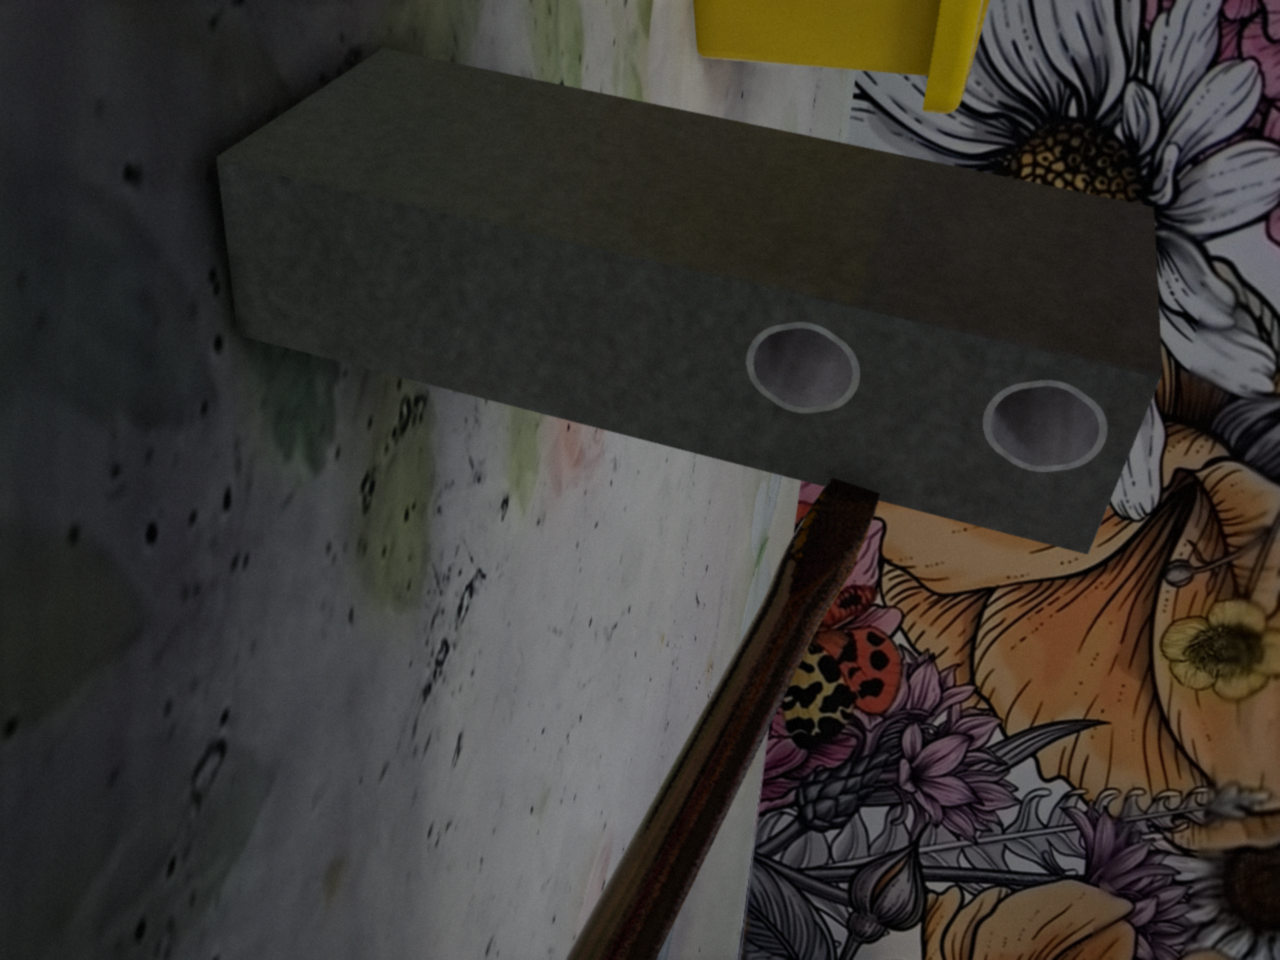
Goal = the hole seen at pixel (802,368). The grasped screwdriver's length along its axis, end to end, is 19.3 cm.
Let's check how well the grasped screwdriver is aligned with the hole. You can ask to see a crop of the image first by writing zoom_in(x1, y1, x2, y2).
zoom_in(580, 210, 1060, 690)
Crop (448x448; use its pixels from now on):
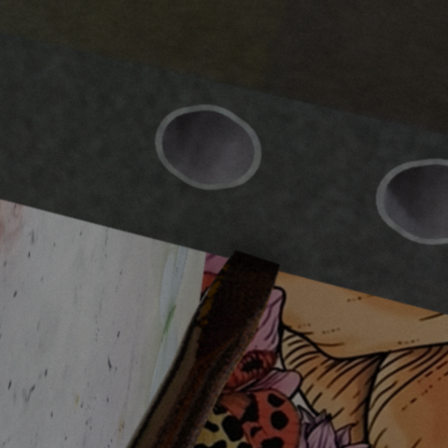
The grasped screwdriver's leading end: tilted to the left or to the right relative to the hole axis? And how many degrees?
Right, 7°
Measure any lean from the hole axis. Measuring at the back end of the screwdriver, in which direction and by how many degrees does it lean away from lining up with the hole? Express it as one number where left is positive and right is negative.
+7°
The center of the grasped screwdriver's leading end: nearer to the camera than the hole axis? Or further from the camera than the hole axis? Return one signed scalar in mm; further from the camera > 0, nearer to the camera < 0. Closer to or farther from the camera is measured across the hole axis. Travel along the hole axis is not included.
1.1
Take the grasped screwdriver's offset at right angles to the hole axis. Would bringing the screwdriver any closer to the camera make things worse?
No
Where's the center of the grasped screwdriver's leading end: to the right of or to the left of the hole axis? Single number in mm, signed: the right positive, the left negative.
9.1
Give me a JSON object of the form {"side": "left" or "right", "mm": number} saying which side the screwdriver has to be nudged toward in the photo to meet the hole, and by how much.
{"side": "left", "mm": 9.1}
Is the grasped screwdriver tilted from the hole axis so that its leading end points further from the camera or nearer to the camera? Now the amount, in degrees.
Nearer, 1°
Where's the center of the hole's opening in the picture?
(207, 148)
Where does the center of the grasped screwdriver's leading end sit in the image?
(257, 260)
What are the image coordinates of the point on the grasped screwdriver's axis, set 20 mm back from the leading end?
(196, 377)
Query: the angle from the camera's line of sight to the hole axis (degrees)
32°
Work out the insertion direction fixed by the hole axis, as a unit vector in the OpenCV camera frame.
[0.30, -0.56, 0.77]
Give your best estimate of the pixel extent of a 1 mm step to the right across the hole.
8.6
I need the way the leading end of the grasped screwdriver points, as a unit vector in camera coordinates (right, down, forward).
[0.41, -0.54, 0.73]
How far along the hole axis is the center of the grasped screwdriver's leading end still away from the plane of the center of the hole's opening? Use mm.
16.4 mm
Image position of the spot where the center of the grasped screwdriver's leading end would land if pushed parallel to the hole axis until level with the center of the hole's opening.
(280, 180)
